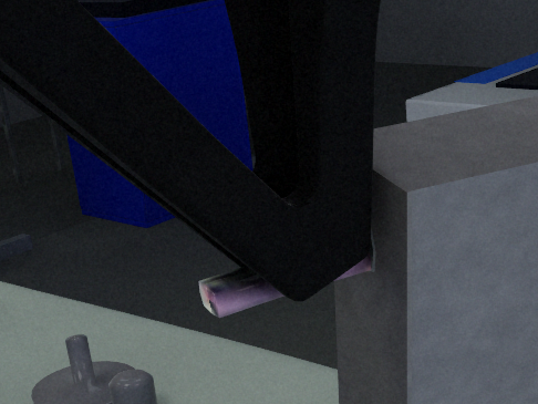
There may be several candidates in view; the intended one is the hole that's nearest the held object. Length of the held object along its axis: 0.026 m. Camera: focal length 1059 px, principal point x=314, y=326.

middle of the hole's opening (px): x=357, y=242
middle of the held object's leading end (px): x=361, y=251
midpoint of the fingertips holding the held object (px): x=314, y=269
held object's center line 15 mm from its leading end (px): x=275, y=278
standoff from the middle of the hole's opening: 0.9 mm
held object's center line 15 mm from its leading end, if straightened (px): x=274, y=273
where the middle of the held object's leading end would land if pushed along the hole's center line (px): x=367, y=250
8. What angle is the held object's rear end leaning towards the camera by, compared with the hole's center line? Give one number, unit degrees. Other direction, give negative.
-1.2
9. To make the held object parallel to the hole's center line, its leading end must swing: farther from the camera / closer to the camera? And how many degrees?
1.2 degrees farther
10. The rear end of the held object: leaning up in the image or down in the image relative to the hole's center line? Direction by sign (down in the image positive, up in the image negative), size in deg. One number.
3.2
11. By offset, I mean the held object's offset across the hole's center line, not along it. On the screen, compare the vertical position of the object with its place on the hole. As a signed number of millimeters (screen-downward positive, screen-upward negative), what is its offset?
+1.6 mm
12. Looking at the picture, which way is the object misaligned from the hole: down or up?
Down
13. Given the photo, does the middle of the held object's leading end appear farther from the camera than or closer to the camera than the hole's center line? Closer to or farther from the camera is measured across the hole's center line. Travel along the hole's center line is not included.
closer
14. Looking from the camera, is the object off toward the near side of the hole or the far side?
Near side
